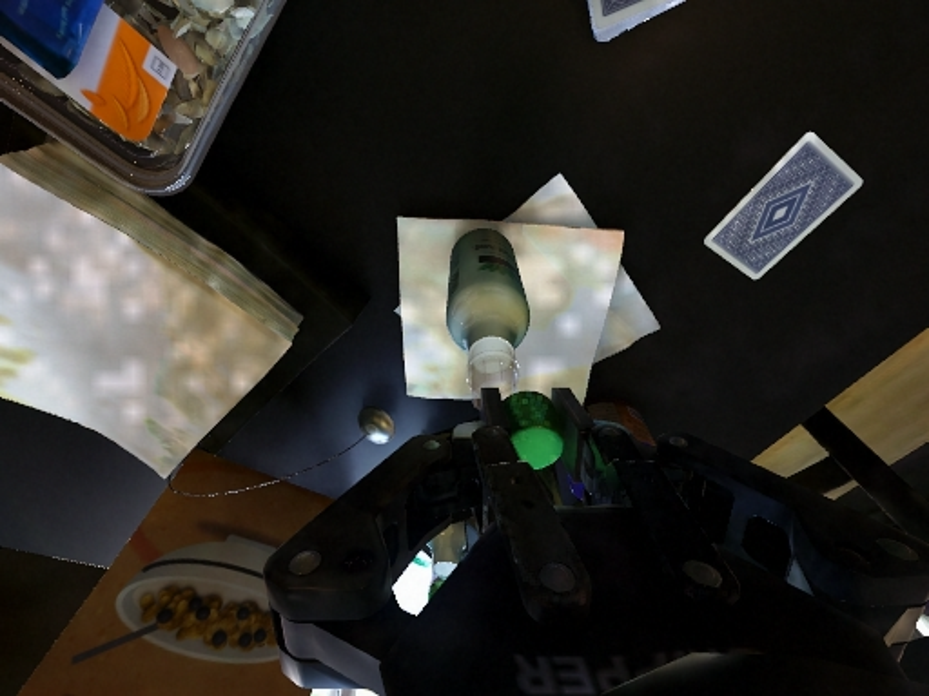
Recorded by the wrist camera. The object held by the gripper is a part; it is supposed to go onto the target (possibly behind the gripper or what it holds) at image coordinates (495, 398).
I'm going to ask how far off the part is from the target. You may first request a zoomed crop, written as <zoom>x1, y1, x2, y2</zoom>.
<zoom>410, 300, 600, 490</zoom>
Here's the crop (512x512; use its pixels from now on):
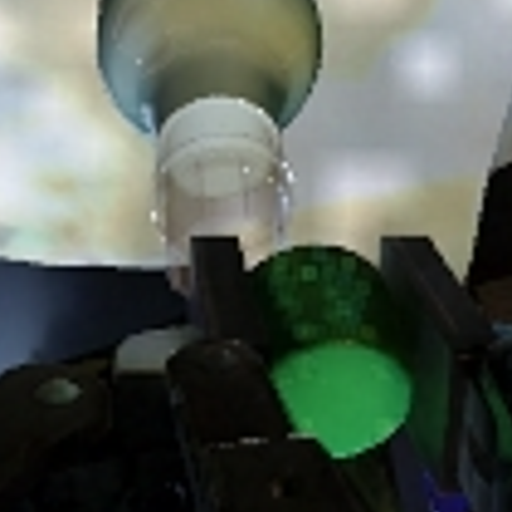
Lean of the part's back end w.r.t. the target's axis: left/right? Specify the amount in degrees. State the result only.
Right, 4 degrees
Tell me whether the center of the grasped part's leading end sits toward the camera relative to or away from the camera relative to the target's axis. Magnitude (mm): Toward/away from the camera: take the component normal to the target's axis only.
Away, 2.7 mm
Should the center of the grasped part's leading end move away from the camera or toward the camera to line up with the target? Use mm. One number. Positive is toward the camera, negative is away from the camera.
2.7
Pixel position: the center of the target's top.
(229, 264)
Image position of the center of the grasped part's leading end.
(306, 307)
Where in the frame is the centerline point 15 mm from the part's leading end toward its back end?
(325, 378)
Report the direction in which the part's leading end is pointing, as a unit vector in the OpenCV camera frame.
[-0.06, -0.53, 0.85]
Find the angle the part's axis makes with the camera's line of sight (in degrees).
43 degrees
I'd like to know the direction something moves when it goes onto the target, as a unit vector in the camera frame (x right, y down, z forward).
[0.00, -0.57, 0.82]
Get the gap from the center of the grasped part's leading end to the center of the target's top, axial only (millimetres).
8.7 mm
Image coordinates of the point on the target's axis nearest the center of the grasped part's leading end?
(233, 302)
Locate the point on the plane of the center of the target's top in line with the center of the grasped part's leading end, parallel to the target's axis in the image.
(300, 269)
